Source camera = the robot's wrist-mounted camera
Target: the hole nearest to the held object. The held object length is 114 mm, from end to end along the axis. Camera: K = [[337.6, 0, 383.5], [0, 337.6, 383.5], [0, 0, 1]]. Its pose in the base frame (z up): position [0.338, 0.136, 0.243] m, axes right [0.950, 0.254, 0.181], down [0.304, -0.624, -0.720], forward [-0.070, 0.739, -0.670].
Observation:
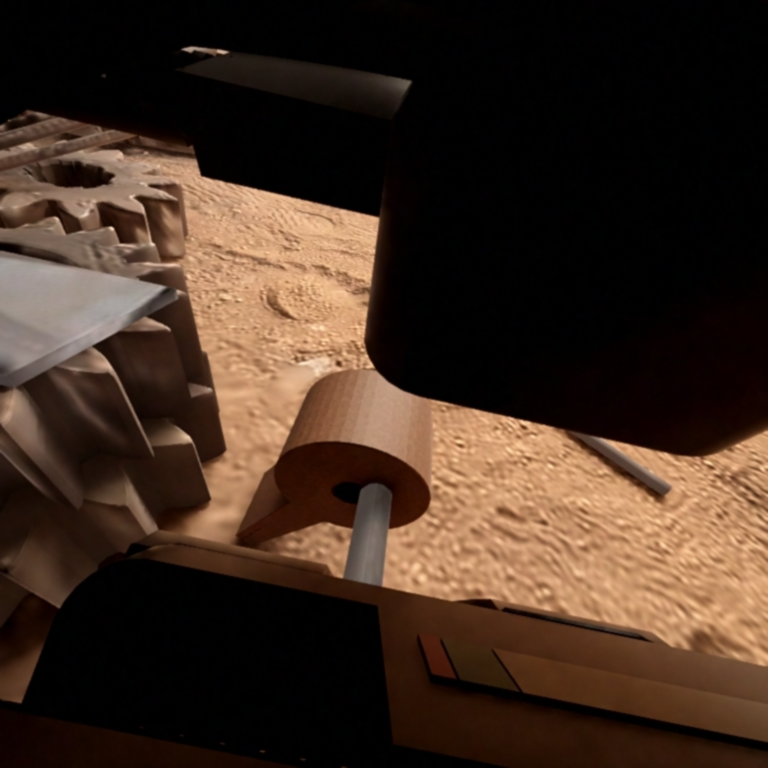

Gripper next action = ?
Tilt the held object's back end 7.9° away from the camera, pivoting on its leading end. Move the held object 10 mm left and 5 mm away from the camera. Then guide it straight in.

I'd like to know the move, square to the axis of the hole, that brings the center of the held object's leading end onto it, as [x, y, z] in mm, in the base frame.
[-9.5, -1.2, -5.3]

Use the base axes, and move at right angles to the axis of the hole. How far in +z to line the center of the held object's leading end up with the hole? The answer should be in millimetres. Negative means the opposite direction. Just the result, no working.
-5

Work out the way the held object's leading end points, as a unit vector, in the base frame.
[-0.13, 0.98, -0.14]
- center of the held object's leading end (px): (375, 494)
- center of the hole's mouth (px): (350, 493)
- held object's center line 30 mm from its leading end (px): (364, 571)
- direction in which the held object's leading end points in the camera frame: [0.11, -0.55, 0.83]
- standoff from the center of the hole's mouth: 1 mm
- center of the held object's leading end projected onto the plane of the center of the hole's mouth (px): (376, 491)
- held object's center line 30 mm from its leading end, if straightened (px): (362, 576)
